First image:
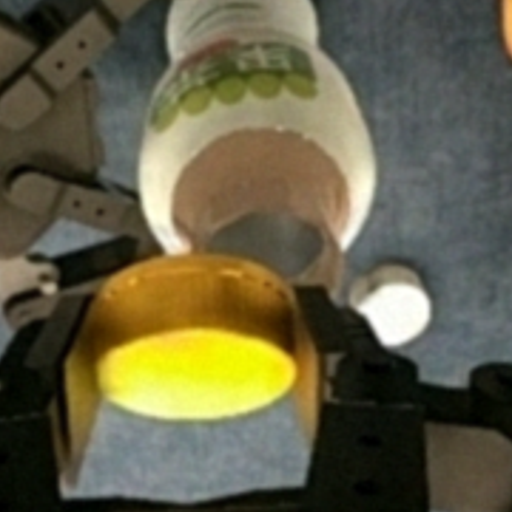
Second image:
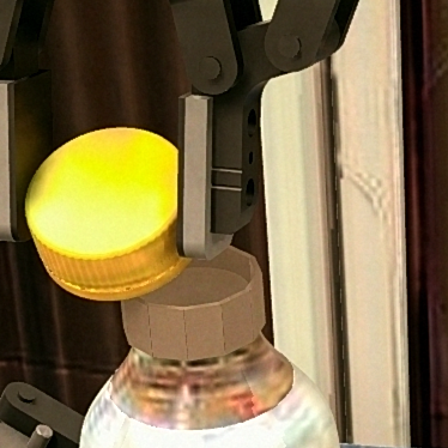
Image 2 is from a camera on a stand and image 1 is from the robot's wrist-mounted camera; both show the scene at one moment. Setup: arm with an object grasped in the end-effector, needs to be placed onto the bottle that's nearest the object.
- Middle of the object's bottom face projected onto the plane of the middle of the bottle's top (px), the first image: (195, 279)
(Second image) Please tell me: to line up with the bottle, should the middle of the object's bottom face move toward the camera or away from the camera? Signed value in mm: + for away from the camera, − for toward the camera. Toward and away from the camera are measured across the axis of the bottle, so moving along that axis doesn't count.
-5
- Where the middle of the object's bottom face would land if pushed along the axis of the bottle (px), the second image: (126, 271)
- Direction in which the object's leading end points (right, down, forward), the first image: [-0.05, -0.80, 0.60]
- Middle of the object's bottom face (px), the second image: (123, 234)
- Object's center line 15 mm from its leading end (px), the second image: (107, 194)
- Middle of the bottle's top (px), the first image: (267, 273)
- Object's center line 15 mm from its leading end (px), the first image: (195, 373)
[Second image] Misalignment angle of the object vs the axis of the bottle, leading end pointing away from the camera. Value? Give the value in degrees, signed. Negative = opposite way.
24
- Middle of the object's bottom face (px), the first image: (195, 305)
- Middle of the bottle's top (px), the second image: (190, 275)
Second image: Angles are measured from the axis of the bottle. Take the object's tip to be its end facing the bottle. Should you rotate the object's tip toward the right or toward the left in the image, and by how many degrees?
Toward the left, 9°
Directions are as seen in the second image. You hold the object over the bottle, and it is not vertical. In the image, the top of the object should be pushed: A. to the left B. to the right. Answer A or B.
B
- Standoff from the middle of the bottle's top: 10 mm
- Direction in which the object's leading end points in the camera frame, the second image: [0.14, 0.59, 0.79]
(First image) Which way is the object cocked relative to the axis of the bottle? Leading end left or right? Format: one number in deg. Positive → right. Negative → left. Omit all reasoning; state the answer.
1
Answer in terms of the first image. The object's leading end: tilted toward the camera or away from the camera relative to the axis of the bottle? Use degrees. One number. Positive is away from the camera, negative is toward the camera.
-25
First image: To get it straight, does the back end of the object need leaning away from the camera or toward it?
Toward the camera
